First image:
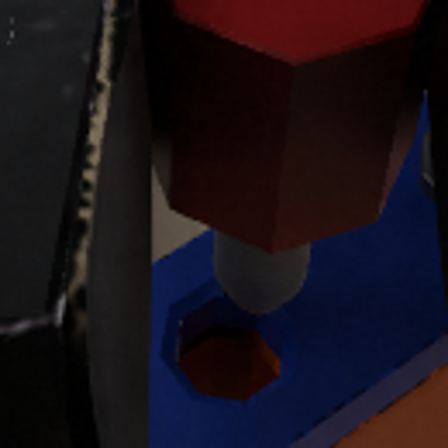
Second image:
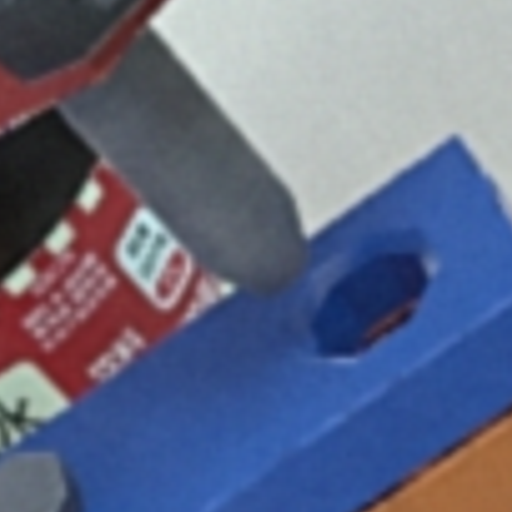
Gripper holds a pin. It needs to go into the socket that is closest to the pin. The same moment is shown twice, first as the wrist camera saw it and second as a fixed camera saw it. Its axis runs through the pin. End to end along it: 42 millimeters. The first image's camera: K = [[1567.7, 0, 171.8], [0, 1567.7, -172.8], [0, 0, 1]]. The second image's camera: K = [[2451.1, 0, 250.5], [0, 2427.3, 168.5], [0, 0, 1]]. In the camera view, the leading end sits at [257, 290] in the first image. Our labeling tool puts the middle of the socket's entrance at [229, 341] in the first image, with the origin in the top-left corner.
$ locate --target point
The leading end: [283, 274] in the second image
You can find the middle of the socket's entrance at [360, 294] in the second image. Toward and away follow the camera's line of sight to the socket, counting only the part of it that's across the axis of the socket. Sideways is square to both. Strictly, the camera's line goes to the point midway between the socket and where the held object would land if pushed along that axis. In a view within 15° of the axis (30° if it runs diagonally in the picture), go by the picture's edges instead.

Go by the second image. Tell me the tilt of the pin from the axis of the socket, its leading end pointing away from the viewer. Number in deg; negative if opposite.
-1

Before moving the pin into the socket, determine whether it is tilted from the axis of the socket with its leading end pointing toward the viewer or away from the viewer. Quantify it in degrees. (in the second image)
toward, 1°
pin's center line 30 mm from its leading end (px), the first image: [282, 55]
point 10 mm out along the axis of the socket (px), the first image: [233, 276]
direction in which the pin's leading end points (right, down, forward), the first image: [-0.01, 0.70, 0.72]
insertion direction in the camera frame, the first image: [0.00, 0.71, 0.71]
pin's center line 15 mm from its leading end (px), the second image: [134, 101]
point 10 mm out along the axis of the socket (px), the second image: [268, 184]
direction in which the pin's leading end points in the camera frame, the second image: [0.56, 0.67, 0.49]
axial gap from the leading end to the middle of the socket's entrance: 4.6 mm
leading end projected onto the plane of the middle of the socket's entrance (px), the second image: [325, 323]
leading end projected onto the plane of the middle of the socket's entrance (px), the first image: [254, 319]
